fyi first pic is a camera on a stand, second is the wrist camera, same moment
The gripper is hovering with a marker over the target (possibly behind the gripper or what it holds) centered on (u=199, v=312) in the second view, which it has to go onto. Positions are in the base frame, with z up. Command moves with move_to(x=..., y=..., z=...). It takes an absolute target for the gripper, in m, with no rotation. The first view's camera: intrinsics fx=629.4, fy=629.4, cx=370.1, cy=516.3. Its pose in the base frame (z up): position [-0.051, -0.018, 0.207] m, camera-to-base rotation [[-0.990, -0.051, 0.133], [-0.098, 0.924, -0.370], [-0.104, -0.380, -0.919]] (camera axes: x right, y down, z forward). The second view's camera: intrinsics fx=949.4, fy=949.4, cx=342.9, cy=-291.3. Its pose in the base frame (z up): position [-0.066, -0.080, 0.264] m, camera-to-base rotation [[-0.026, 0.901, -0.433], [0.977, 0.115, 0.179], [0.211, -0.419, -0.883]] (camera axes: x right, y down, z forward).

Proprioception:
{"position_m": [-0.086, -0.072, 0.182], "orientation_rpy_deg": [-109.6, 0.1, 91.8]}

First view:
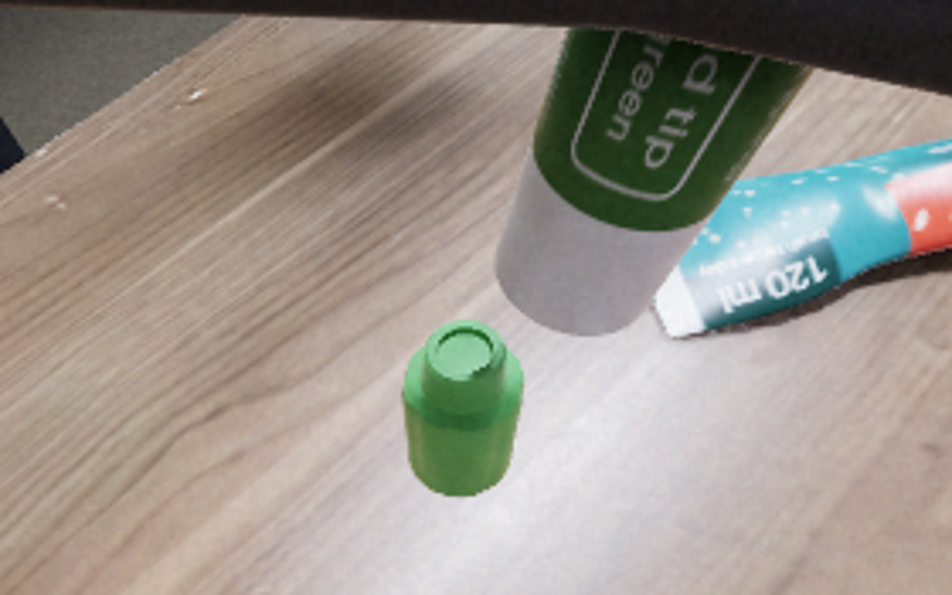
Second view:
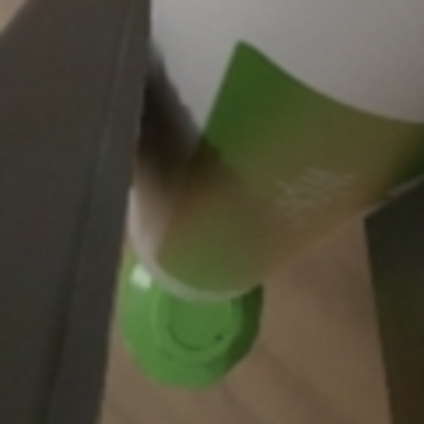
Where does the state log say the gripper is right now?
[-0.086, -0.072, 0.182]
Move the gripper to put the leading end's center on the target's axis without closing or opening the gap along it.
move_to(x=-0.075, y=-0.071, z=0.182)
